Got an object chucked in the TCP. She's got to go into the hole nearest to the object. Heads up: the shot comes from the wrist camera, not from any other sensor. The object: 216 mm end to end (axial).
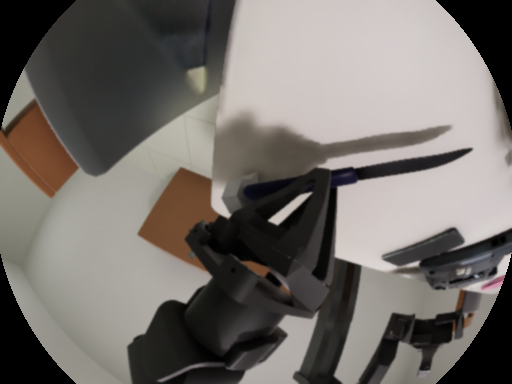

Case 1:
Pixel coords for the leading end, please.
(246, 195)
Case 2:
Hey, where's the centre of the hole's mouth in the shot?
(250, 195)
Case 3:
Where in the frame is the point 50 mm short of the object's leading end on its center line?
(288, 187)
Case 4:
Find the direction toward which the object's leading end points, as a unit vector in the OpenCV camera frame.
[-0.78, 0.15, 0.60]
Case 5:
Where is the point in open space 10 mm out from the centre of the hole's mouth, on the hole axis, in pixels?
(257, 193)
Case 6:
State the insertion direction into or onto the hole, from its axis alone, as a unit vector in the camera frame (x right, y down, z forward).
[-0.74, 0.14, 0.66]
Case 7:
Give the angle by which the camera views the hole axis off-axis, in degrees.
47 degrees
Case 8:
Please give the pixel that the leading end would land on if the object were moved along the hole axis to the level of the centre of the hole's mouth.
(246, 195)
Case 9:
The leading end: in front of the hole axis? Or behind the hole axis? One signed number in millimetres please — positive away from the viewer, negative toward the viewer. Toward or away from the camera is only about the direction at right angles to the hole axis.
-7
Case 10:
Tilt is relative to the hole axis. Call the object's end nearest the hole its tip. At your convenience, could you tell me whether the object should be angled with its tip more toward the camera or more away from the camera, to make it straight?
Away
